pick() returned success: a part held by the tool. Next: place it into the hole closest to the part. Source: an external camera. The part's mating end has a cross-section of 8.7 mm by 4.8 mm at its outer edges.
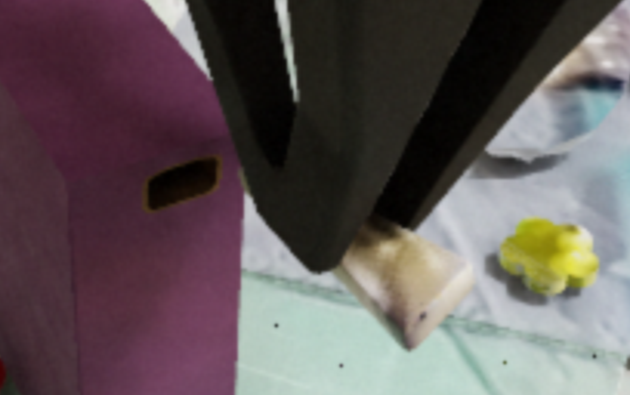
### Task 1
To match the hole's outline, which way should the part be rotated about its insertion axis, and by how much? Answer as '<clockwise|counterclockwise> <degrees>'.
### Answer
clockwise 13
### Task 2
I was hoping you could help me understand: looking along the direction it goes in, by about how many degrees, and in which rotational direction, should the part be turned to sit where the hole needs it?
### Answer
13° clockwise
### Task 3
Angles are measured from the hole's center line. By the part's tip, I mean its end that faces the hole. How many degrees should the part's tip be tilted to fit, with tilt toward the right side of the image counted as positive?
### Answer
9°
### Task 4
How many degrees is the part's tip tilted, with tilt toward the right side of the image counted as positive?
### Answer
-9°
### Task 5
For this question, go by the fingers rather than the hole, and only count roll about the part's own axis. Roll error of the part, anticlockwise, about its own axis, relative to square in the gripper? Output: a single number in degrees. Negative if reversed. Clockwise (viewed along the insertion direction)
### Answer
14
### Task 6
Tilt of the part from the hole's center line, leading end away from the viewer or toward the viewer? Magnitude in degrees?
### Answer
Away, 9°
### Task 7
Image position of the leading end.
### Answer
(253, 168)
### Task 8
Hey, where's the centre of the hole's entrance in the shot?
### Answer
(182, 182)
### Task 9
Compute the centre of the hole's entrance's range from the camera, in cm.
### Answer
19.6 cm
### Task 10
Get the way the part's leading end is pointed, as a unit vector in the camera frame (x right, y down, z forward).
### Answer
[-0.64, -0.35, 0.68]
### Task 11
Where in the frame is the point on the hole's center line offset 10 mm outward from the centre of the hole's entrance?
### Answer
(215, 227)
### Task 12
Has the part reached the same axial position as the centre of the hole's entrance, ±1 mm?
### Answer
No
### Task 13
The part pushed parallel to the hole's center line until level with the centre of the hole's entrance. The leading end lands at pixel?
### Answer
(237, 148)
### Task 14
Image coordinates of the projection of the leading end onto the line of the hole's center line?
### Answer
(198, 204)
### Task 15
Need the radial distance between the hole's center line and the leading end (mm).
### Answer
8.9 mm
